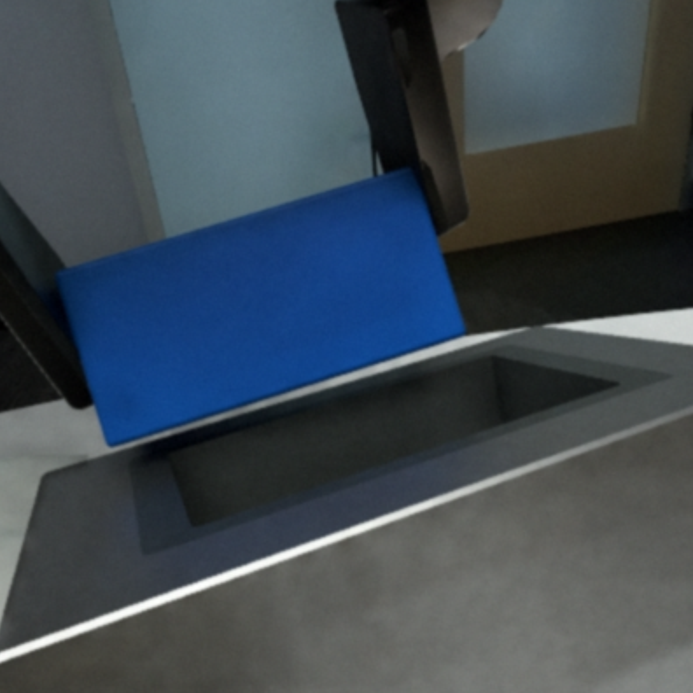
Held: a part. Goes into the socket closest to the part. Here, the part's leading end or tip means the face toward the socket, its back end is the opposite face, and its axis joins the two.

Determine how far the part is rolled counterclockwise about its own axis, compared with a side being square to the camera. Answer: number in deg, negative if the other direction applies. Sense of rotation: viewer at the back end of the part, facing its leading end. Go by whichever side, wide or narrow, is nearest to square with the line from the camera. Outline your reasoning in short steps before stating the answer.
Across its leading end, its midline runs from (124, 438) to (442, 337)
Square to the camera, that would run from (125, 437) to (444, 337)
So it's rolled about 3° counterclockwise
So: +3
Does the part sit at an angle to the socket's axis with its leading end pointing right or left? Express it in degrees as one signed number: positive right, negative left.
+5
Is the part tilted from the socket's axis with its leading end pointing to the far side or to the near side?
Near side
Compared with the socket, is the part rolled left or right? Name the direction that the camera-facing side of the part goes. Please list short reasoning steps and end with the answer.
Across its leading end, its midline runs from (124, 438) to (442, 337)
Matched to the socket, that would run from (121, 441) to (431, 339)
So it's rolled about 10° left
So: Left
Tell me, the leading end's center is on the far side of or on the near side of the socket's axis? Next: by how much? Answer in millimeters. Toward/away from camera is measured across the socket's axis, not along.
Far side, 14.5 mm
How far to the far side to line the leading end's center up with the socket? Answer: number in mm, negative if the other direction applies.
-14.5
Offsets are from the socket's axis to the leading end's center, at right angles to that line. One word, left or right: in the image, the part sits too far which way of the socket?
left
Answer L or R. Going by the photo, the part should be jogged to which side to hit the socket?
R
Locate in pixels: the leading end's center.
(285, 387)
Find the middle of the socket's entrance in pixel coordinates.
(375, 421)
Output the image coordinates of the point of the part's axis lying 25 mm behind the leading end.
(243, 252)
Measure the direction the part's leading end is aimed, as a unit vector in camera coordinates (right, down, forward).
[0.30, 0.95, 0.00]
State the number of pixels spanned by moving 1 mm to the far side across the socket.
2.1
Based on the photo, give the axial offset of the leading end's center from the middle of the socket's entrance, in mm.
4.9 mm
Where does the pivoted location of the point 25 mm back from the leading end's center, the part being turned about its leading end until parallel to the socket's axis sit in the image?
(253, 248)
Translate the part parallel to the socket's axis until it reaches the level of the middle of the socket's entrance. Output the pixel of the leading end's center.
(291, 413)
